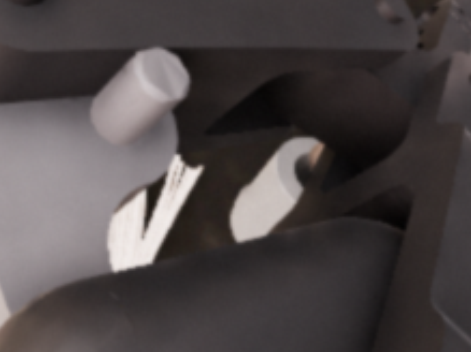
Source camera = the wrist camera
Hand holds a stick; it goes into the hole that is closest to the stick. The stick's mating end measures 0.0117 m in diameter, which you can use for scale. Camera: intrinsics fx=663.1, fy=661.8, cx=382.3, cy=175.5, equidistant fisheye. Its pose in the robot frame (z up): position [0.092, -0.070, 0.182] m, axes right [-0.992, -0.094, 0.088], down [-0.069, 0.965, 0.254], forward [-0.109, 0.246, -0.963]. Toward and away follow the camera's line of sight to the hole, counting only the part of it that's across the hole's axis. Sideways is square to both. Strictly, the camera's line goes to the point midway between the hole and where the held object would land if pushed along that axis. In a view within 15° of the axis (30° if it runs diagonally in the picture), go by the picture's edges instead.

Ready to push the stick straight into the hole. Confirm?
No. Swing the stick's tail end 12° left and 11° towards the camera, pivoting on its leading end. Then guide it straight in.
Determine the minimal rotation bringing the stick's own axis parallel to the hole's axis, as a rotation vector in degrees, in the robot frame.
[-3, 11, 11]
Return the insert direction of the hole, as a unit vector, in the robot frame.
[0.43, 0.71, -0.56]
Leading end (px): [323, 169]
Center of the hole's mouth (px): [317, 175]
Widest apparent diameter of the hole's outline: 52 px
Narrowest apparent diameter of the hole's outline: 38 px
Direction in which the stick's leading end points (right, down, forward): [-0.75, 0.46, 0.48]
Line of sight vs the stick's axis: 57°
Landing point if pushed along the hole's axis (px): [318, 174]
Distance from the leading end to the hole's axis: 0 mm
